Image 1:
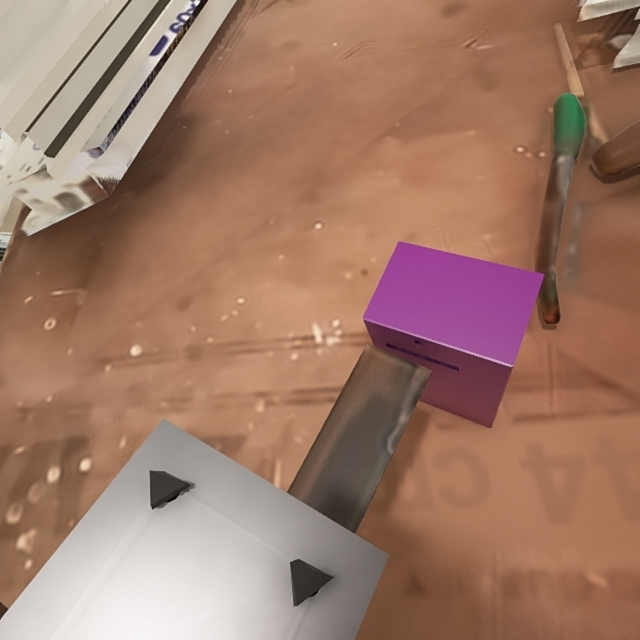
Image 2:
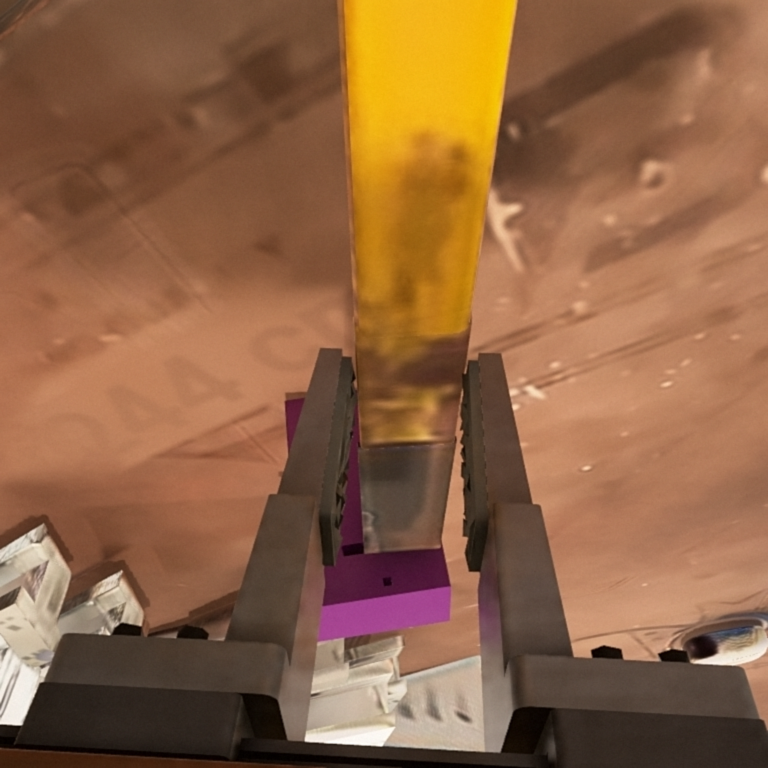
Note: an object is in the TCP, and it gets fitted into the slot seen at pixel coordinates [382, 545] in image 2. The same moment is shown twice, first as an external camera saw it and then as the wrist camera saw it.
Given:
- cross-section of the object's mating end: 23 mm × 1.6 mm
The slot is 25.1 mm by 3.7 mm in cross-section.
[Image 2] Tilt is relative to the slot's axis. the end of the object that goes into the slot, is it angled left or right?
left
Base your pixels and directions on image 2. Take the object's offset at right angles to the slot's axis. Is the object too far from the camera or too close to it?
Too close to the camera, by 3.8 mm.
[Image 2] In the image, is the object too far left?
No
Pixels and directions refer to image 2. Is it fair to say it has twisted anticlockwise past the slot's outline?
No
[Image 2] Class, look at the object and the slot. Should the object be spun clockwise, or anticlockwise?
anticlockwise
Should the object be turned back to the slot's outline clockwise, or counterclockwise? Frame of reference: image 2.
counterclockwise
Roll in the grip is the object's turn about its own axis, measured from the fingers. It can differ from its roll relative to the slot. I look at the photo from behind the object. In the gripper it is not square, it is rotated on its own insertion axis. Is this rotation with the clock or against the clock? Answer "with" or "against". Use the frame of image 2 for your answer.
against
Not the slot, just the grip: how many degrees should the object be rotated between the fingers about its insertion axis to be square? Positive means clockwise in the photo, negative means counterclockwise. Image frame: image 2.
7°
